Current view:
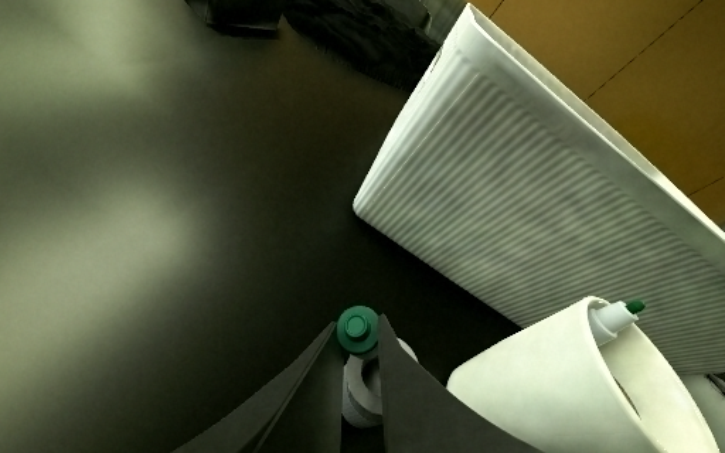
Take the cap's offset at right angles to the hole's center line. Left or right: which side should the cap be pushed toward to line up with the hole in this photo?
right
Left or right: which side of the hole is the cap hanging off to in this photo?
left
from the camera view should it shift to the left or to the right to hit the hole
to the right
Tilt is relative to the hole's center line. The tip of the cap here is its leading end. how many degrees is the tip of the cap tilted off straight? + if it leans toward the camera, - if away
-9°
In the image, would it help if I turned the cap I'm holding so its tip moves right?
No
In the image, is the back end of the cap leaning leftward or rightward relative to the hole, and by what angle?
Leftward, 9°
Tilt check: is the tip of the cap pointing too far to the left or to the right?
right
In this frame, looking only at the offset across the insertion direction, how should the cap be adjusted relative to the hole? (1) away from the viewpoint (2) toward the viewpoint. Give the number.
2
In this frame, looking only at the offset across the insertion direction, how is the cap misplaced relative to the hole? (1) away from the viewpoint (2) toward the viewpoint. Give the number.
1
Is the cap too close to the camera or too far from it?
Too far
